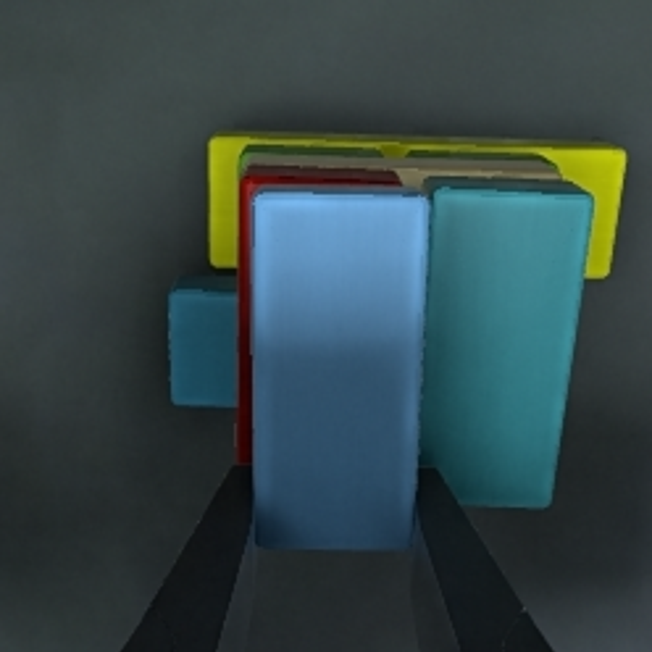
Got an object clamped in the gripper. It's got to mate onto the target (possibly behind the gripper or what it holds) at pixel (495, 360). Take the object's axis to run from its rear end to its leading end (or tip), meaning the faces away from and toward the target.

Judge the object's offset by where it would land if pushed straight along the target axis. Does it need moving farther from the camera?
Yes.

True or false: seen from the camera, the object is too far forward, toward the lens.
True

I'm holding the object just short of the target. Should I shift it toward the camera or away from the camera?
I should shift it away from the camera.

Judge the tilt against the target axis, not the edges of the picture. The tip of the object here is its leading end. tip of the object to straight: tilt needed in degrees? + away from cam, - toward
-4.1°

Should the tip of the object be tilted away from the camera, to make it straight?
No

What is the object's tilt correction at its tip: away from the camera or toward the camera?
The tip needs 4.1° toward the camera.

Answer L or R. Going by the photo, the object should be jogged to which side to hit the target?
R
